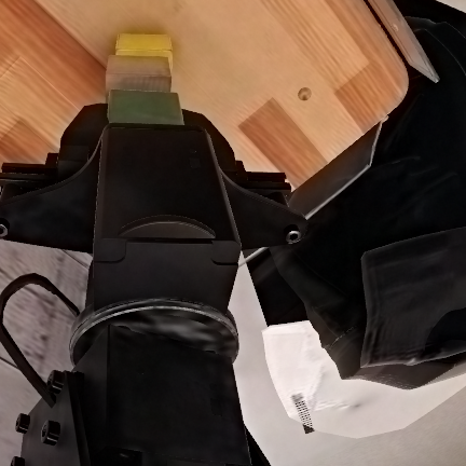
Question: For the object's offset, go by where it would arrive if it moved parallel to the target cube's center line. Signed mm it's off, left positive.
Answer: -1.9 mm
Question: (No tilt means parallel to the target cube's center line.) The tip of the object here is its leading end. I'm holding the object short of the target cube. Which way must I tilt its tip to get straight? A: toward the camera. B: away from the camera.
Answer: B
